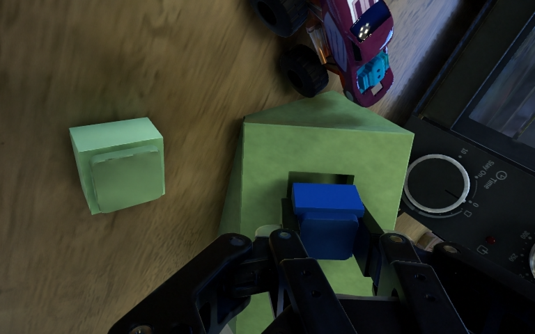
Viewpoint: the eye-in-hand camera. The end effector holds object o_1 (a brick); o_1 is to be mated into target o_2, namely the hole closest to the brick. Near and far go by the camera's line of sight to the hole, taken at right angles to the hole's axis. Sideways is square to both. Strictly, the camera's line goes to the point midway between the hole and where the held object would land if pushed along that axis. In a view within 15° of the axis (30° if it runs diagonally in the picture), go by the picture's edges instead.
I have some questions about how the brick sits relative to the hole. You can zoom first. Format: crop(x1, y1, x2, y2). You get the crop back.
crop(250, 140, 390, 280)
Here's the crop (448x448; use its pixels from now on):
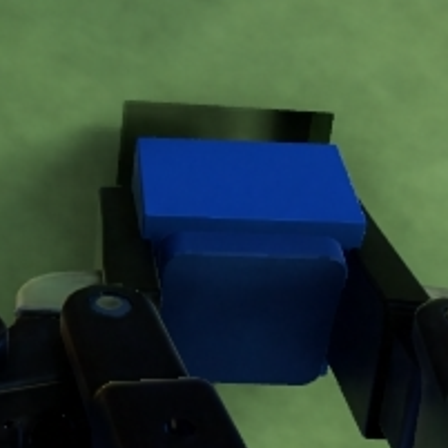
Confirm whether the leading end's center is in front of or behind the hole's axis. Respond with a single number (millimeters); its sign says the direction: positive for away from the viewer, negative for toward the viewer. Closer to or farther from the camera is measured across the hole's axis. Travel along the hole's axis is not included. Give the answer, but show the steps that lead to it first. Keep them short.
Leading end at (223, 218), hole at (217, 203)
Gap along the axis ≈ 6.3 mm
Pushed straight in, it lands at (218, 202)
Its miss has a component of 0.3 px toward the viewer
Scale that way ≈ 5.23 px/mm
Offset = 0.3 / 5.23 = 0.1 mm
=> -0.1
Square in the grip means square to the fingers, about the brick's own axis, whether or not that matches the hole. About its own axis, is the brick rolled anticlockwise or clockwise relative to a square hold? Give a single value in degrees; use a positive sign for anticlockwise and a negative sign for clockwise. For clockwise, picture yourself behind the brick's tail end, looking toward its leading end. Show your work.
Across its leading end, its midline runs from (128, 214) to (319, 221)
Square in the fingers, that would run from (128, 214) to (319, 222)
So it's rolled about 0°
=> 0
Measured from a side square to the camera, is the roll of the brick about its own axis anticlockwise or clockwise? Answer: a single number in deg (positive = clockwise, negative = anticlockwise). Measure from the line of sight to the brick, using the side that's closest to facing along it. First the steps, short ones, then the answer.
Across its leading end, its midline runs from (128, 214) to (319, 221)
Square to the camera, that would run from (130, 235) to (320, 200)
So it's rolled about 16° clockwise
=> 16
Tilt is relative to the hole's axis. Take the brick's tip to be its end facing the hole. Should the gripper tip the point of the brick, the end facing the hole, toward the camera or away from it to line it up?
Away from it
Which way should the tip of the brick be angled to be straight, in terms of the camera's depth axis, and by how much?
Away from the camera, 13°
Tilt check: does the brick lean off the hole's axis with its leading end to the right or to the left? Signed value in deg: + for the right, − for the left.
6
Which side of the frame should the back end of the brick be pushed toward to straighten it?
Right
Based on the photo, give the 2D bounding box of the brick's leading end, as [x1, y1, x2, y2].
[121, 136, 337, 292]
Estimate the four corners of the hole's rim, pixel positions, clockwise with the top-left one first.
(123, 99), (334, 112), (304, 300), (106, 288)
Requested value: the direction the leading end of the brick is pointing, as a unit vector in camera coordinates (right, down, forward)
[0.01, -0.54, 0.84]
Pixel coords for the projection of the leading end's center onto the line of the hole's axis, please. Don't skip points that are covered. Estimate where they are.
(222, 219)
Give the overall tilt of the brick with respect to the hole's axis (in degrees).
15 degrees
